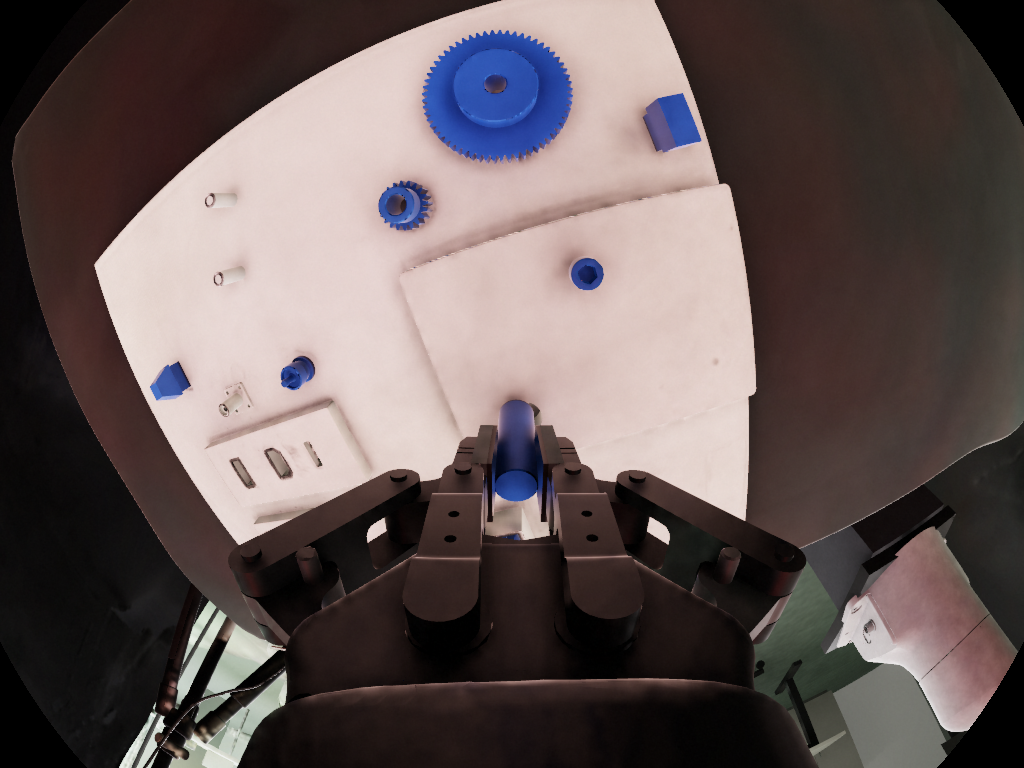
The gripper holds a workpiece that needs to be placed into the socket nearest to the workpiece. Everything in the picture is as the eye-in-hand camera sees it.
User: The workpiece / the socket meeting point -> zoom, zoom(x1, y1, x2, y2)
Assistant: zoom(450, 340, 610, 500)
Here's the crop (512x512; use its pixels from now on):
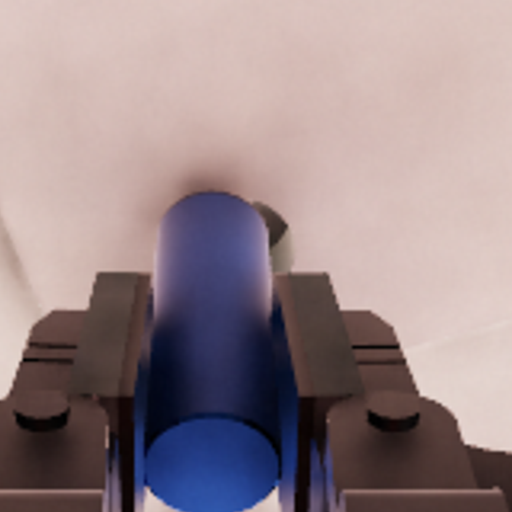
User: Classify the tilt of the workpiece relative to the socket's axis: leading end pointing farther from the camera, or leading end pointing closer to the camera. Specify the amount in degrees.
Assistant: 4 degrees closer
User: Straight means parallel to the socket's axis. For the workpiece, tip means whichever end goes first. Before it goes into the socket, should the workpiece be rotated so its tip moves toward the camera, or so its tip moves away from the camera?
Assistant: It should be rotated so its tip moves away from the camera.
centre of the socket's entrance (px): (237, 251)
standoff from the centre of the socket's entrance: 2.3 mm
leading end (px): (212, 237)
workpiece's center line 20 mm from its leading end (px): (212, 317)
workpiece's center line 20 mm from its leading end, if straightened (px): (210, 309)
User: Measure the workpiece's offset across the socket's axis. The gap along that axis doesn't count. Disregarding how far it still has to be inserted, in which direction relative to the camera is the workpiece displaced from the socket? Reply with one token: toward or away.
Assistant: toward
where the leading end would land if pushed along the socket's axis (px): (212, 230)
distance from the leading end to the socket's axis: 5.1 mm
